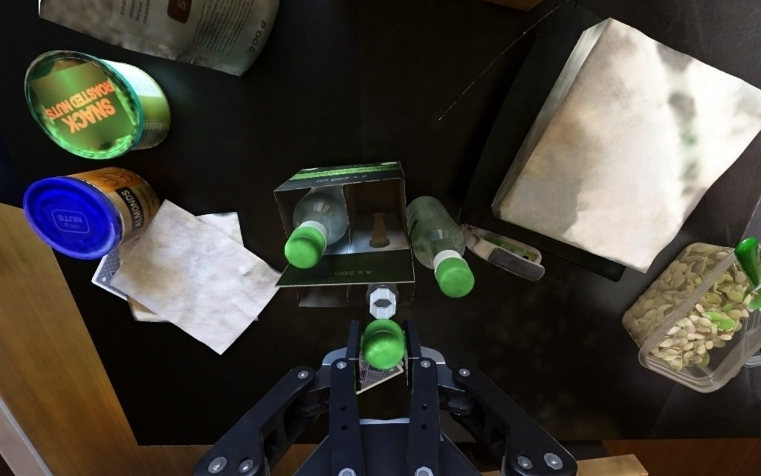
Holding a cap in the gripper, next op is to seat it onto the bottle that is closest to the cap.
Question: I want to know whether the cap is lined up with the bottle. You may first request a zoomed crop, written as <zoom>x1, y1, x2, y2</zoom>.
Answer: <zoom>310, 260, 430, 380</zoom>
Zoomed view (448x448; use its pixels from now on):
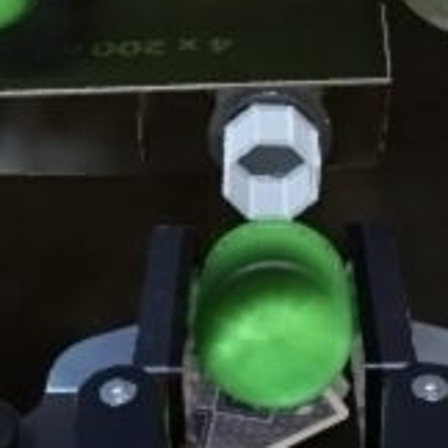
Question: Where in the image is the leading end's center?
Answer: (273,290)
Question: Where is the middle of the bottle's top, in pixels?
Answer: (271,180)
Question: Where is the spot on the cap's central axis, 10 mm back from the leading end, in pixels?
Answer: (273,317)
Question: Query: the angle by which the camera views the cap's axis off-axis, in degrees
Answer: 24°
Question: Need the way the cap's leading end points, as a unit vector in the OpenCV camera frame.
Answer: [0.00, -0.11, 0.99]
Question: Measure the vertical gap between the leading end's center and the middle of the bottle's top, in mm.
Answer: 35 mm
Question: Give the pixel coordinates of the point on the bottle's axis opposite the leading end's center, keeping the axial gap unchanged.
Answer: (275,298)
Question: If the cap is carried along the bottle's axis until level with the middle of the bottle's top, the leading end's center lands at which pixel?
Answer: (270,173)
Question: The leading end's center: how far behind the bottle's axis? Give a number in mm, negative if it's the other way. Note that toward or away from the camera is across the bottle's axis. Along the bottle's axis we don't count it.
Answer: -2
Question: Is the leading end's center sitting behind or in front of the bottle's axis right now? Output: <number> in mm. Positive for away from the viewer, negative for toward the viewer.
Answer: -2
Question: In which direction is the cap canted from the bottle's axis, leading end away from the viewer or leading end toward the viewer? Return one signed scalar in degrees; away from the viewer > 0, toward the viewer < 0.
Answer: 15
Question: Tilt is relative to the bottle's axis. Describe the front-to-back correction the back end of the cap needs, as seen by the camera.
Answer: Leaning away from the camera
